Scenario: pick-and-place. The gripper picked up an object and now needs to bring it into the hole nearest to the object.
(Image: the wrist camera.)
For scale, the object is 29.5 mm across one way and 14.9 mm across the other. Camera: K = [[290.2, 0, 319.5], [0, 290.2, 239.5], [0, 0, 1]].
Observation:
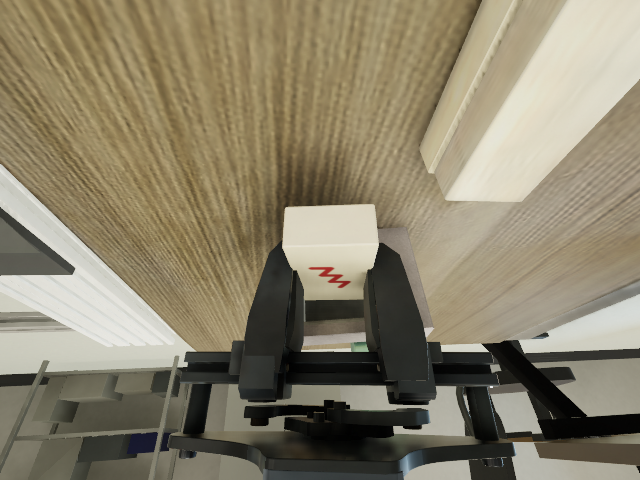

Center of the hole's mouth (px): (334, 303)
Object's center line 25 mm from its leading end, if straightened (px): (332, 259)
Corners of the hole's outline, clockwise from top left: (302, 289), (364, 285), (368, 317), (303, 321)
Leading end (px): (334, 285)

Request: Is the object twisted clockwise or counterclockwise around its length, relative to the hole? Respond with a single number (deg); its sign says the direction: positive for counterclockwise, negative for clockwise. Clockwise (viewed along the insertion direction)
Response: -3
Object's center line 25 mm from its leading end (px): (333, 266)

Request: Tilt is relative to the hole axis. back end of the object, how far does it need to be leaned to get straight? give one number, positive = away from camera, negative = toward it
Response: +7°

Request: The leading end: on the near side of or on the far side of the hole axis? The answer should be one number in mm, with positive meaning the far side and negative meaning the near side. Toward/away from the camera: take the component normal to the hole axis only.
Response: 7.7
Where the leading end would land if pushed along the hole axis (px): (334, 288)
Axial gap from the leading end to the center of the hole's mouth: 3.6 mm
